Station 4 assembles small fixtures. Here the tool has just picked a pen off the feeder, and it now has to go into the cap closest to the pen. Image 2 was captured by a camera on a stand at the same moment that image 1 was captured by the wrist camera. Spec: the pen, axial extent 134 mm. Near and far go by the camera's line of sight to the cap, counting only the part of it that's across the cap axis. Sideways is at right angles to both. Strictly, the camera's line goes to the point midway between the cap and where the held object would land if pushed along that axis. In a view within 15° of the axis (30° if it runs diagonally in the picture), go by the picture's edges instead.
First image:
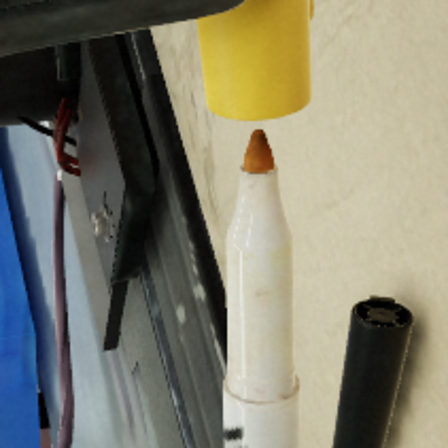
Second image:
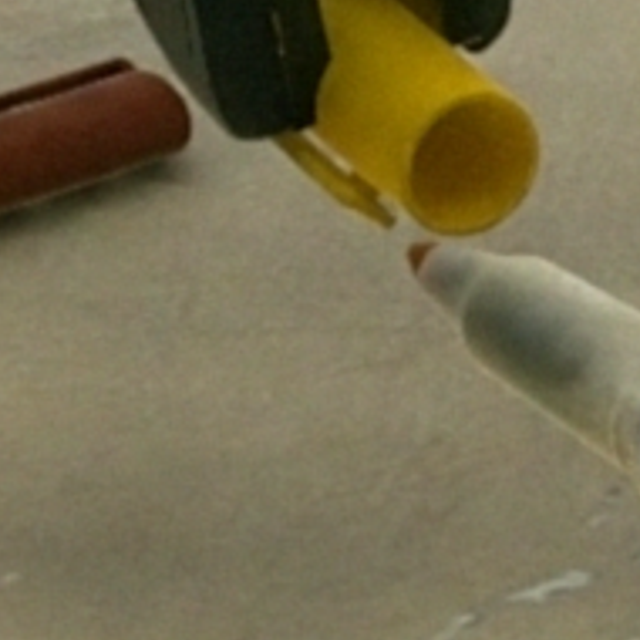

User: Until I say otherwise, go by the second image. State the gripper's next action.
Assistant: Swing the pen's back end 6° down in the image, pivoting on its leading end. Shift the pen 7 mm up in the image and 4 mm farther from the camera. Then push it straight in.
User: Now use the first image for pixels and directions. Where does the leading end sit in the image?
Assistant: (258, 129)
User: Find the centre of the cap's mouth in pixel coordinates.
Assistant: (259, 99)
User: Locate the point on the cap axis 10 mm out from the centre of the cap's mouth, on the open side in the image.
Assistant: (265, 185)
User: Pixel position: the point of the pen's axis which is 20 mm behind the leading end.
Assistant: (260, 287)
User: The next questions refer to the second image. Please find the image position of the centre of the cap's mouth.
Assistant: (471, 165)
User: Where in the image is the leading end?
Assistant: (413, 250)
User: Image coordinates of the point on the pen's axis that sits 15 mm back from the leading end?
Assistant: (531, 325)
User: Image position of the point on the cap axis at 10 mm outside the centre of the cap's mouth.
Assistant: (538, 222)
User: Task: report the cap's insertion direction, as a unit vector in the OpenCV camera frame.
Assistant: [-0.51, -0.42, 0.75]
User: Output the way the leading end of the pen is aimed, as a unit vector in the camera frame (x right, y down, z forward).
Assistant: [-0.57, -0.33, 0.75]
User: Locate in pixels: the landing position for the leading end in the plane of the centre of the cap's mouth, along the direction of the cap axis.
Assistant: (369, 210)
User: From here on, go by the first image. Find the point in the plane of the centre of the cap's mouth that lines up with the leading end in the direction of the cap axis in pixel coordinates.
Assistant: (254, 72)
